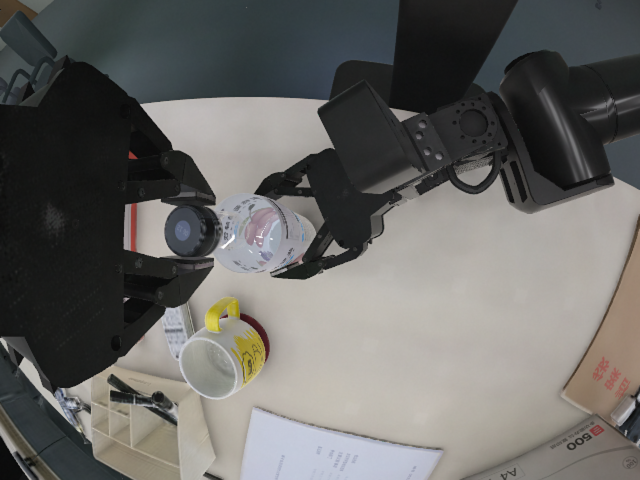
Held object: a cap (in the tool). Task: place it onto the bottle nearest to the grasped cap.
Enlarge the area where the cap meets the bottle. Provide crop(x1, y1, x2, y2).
crop(150, 190, 250, 290)
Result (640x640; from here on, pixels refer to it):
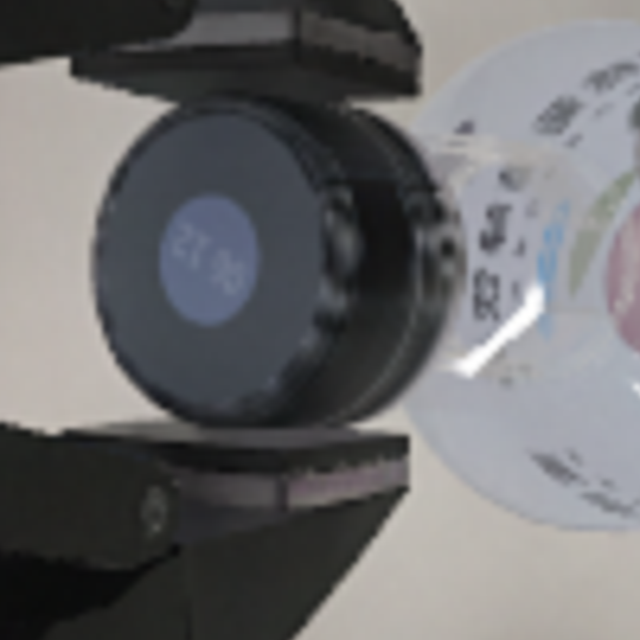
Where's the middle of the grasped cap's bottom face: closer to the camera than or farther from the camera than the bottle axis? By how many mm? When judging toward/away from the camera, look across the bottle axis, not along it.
4.4 mm farther
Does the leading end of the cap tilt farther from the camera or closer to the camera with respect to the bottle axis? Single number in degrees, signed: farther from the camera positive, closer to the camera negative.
0
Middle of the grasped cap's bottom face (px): [330, 266]
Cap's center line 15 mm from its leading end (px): [242, 260]
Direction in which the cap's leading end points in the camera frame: [0.16, 0.01, 0.99]
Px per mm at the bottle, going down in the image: 9.6
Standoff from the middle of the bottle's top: 14.1 mm
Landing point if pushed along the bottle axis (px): [402, 273]
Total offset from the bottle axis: 5.3 mm
